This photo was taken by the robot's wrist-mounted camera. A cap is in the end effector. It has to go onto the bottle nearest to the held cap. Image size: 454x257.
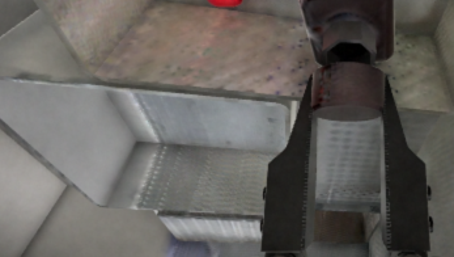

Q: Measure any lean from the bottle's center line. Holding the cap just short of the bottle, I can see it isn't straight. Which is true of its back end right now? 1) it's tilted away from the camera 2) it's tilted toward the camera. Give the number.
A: 1
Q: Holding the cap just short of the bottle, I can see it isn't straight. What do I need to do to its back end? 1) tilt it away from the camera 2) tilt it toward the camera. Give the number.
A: 2
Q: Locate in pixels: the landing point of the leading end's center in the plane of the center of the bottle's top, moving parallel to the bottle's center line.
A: (349, 60)
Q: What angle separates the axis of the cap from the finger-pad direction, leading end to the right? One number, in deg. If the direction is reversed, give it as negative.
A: 0
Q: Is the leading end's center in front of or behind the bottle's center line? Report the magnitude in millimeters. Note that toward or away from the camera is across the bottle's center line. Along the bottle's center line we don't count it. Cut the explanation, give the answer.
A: 0.1 mm behind
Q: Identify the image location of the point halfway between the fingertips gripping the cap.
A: (348, 74)
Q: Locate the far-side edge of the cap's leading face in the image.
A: (349, 86)
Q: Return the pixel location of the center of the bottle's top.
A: (348, 60)
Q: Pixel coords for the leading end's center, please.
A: (349, 75)
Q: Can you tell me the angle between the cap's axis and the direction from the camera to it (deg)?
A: 70
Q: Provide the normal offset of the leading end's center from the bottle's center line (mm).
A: 0.2
